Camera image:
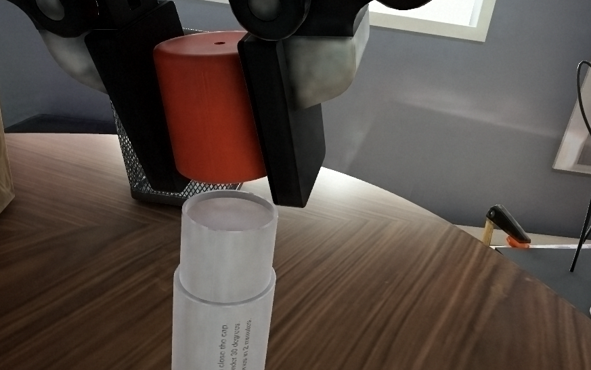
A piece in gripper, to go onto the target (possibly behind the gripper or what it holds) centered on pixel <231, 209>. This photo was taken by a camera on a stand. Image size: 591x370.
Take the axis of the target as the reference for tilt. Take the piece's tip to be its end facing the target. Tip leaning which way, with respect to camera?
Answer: Away from the camera.

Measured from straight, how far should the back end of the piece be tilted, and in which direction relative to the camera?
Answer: 5°, away from the camera

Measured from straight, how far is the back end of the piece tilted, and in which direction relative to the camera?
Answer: 5°, toward the camera

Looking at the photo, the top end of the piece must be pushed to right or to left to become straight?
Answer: right

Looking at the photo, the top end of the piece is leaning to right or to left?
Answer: left

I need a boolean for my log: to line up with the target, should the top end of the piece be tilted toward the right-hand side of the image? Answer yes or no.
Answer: yes
